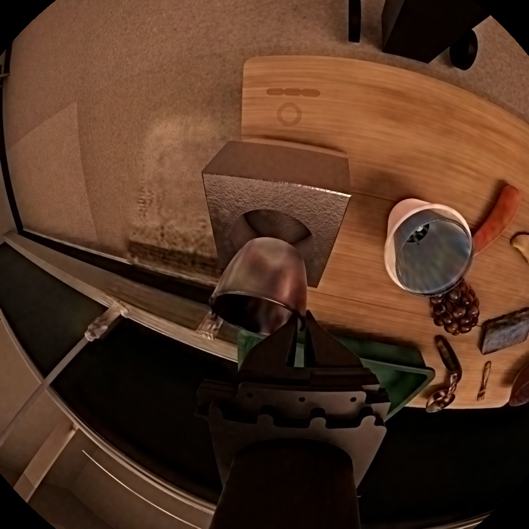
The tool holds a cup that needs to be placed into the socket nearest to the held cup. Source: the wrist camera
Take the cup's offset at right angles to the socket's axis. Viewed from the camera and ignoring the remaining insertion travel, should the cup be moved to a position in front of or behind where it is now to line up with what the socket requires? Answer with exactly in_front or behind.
in_front
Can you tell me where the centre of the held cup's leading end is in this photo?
[273, 257]
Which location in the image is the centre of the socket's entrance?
[271, 243]
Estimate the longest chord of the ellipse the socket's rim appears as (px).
87 px
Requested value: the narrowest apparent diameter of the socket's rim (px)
57 px
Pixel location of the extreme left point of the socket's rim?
[230, 231]
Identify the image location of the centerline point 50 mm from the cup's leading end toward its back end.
[258, 309]
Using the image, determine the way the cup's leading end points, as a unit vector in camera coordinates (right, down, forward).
[0.24, -0.79, 0.56]
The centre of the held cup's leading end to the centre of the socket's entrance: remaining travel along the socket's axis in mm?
5.1 mm
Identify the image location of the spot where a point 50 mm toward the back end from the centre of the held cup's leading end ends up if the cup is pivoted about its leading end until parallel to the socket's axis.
[258, 308]
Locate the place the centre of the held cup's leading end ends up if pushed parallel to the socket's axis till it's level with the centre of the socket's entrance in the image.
[274, 252]
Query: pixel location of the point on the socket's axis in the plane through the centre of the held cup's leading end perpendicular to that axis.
[270, 247]
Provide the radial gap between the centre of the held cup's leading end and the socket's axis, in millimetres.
12.1 mm
